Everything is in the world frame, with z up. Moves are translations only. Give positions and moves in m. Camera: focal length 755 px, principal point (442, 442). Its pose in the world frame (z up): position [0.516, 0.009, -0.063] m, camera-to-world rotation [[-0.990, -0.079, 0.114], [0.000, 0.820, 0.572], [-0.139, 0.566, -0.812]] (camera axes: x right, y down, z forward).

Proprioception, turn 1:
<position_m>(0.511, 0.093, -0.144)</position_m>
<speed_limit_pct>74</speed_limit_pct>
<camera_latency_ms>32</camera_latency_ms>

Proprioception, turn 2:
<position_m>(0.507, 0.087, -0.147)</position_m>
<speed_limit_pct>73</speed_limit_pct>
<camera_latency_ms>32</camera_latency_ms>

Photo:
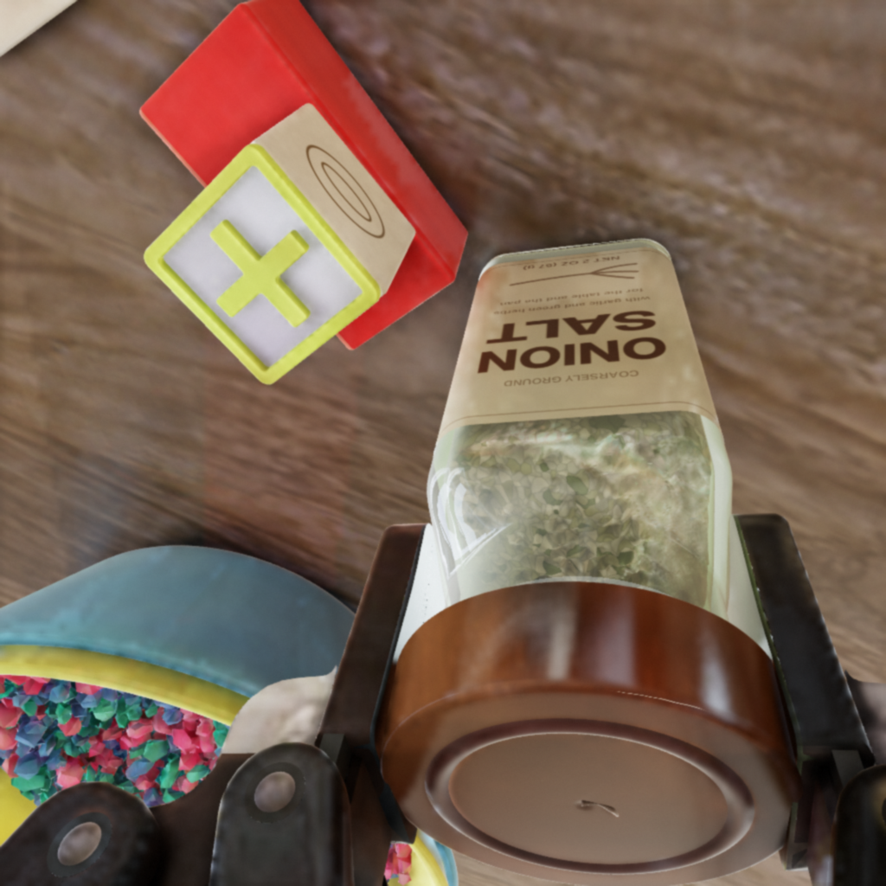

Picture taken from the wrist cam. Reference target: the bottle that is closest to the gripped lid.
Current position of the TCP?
(0.507, 0.087, -0.147)
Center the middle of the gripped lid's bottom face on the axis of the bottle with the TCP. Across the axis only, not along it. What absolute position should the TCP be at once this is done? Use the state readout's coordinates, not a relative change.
(0.507, 0.091, -0.147)
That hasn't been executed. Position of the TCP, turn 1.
(0.511, 0.093, -0.144)
